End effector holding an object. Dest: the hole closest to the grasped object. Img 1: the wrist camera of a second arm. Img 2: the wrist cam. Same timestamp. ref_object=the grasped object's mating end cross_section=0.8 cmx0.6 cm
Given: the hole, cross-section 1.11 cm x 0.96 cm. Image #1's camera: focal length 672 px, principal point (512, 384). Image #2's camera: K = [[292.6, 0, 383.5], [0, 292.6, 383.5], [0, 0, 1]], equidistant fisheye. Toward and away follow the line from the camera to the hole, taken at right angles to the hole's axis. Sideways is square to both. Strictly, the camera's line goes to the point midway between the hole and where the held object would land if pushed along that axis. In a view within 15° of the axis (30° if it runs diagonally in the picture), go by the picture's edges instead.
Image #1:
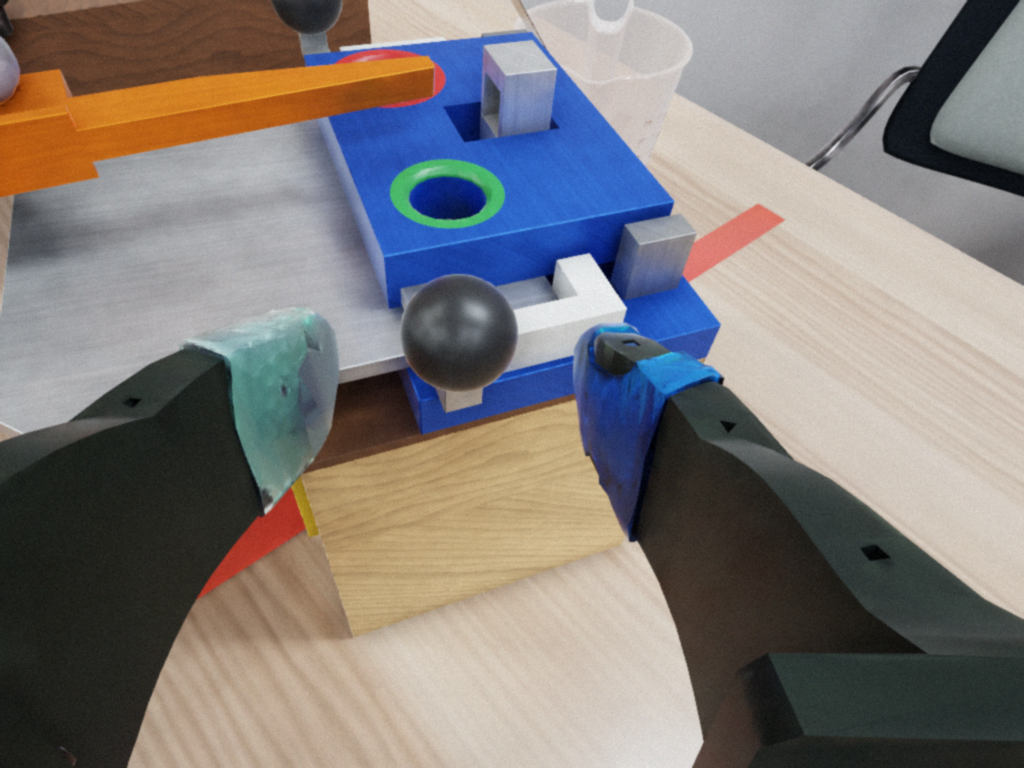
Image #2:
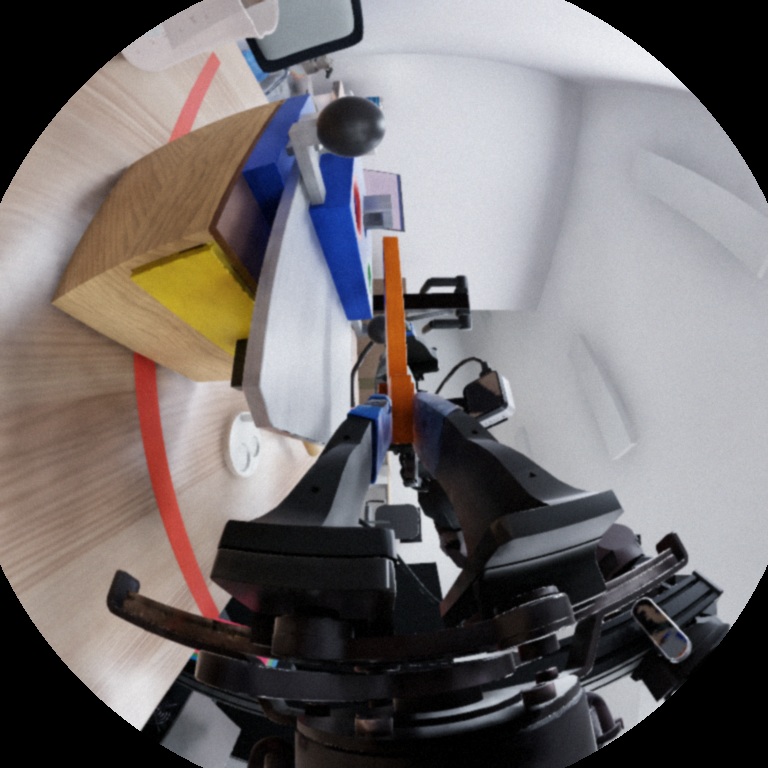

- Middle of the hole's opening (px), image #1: (492, 105)
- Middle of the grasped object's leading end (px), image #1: (431, 75)
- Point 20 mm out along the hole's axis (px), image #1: (418, 114)
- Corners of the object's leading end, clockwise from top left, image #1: (428, 54), (436, 66), (435, 96), (427, 84)
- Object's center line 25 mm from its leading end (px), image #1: (332, 93)
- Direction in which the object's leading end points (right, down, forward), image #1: [0.88, -0.32, 0.34]
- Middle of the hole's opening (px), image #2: (371, 219)
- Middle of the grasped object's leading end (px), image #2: (390, 238)
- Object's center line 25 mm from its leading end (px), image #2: (392, 277)
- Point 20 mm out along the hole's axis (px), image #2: (371, 244)
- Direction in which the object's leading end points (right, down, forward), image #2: [-0.03, -0.99, 0.16]
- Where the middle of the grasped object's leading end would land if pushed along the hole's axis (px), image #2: (389, 219)
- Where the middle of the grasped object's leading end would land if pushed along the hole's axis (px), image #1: (494, 68)
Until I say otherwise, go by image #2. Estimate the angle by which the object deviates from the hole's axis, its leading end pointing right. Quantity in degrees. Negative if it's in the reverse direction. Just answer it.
0
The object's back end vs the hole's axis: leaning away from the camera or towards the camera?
Away
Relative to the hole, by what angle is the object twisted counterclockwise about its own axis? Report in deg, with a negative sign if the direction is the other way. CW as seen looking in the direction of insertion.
-6
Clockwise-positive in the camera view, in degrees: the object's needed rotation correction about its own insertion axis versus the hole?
-6°
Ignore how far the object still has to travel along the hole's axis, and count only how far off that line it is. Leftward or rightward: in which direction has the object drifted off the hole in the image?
Rightward
